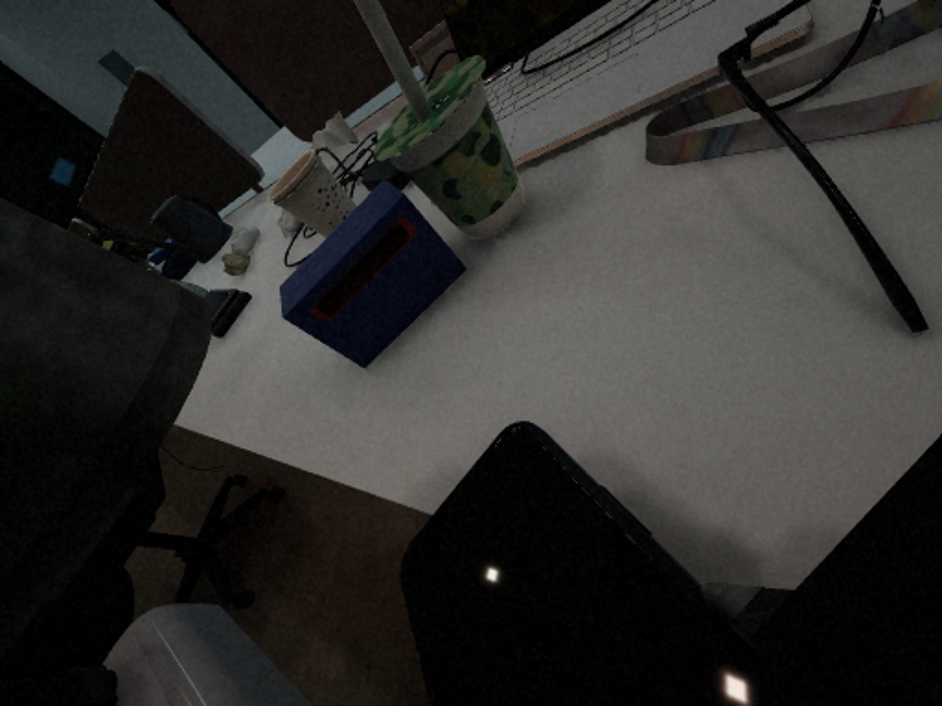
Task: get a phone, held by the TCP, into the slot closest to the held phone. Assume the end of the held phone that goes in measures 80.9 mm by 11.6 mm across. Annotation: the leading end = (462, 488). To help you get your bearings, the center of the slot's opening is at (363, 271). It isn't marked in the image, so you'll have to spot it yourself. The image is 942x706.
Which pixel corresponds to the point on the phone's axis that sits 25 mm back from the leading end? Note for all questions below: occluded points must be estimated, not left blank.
(488, 538)
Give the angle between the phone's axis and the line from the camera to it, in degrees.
48
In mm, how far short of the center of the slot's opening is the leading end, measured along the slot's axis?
Unclear from this far: roughly 144 to 172 mm. A closer look would settle it.
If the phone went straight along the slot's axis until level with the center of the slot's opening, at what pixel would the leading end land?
(370, 307)
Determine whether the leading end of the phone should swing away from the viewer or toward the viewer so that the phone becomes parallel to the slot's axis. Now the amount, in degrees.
12° toward
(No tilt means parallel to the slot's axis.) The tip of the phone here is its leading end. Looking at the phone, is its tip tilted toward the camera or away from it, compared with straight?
away
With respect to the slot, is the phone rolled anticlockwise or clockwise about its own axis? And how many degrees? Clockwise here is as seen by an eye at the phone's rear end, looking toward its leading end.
5° anticlockwise
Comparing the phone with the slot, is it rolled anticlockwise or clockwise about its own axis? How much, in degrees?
5° anticlockwise
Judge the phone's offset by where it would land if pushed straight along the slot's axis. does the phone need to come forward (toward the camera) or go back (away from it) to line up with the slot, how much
forward, 27.4 mm
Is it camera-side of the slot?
No.
